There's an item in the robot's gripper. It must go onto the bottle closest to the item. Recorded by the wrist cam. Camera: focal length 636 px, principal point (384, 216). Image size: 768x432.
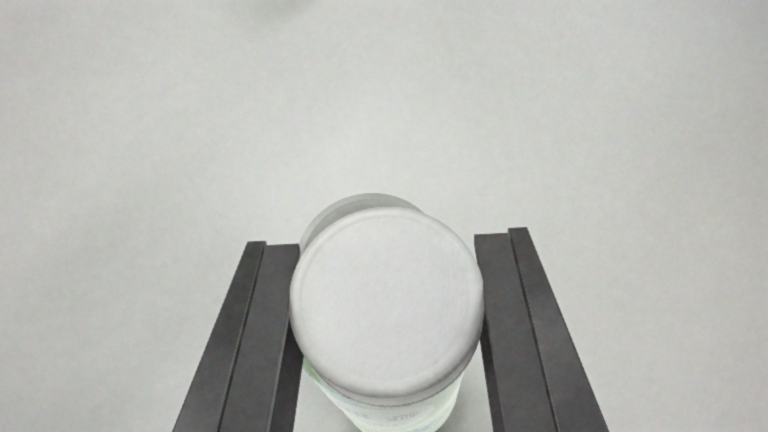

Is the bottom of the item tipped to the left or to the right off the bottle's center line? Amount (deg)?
1 degree right
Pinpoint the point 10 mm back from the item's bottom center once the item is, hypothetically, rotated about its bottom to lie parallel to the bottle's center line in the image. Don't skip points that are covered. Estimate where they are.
(386, 298)
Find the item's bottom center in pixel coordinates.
(389, 311)
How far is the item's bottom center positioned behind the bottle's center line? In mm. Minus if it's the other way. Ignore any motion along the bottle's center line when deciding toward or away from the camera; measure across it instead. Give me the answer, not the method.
-13
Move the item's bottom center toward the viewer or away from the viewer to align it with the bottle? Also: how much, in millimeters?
13 mm away
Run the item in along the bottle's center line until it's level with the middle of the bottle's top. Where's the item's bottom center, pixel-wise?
(389, 313)
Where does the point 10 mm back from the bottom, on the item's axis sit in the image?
(386, 299)
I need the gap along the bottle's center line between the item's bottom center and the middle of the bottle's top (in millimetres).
2
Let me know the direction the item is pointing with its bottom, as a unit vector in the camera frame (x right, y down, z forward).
[0.07, 0.39, 0.92]
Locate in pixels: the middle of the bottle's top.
(369, 261)
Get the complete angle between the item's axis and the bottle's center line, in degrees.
1
